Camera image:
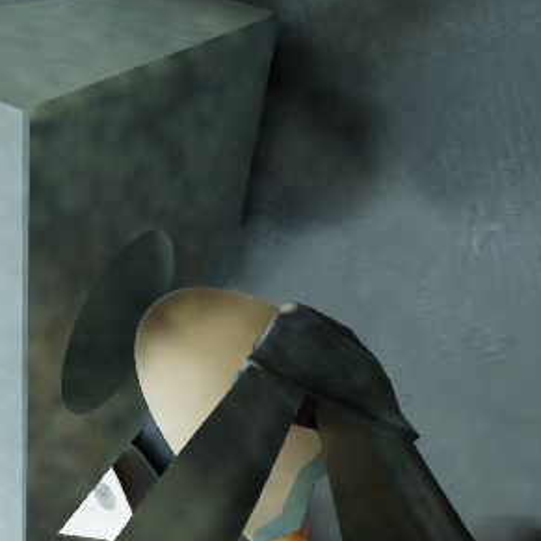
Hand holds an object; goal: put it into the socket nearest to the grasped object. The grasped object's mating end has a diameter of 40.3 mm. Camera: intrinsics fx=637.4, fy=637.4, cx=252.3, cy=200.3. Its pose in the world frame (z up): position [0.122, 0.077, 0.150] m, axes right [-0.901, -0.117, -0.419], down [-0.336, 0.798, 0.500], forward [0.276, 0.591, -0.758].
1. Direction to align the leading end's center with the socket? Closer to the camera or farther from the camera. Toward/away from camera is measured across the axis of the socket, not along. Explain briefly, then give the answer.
Leading end at [150, 309], socket at [124, 320]
Gap along the axis ≈ 2.3 mm
Pushed straight in, it lands at [142, 305]
Its miss has a component of 9.5 px farther from the camera
Scale that way ≈ 1.69 px/mm
Offset = 9.5 / 1.69 = 5.6 mm
Answer: closer

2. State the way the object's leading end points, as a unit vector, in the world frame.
[0.96, -0.20, -0.17]

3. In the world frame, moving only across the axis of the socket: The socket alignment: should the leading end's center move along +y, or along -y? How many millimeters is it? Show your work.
Move down in the image ≈ 4.5 mm, along [0.00, 0.62, 0.79]
Move farther from the camera ≈ -5.6 mm, along [0.00, 0.79, -0.62]
y: 4.5 × 0.62 + -5.6 × 0.79 = -1.6 mm
Answer: 1.6 mm -y

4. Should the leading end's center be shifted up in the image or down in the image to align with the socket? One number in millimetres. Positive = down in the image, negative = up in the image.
+4.5

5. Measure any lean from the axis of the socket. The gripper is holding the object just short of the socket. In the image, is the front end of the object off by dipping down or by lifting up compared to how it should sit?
up

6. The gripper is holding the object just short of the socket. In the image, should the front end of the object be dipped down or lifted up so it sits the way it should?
down
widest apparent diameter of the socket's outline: 202 px
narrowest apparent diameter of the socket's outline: 76 px
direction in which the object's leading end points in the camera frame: [-0.77, -0.57, 0.28]
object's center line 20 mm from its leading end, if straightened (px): [229, 345]
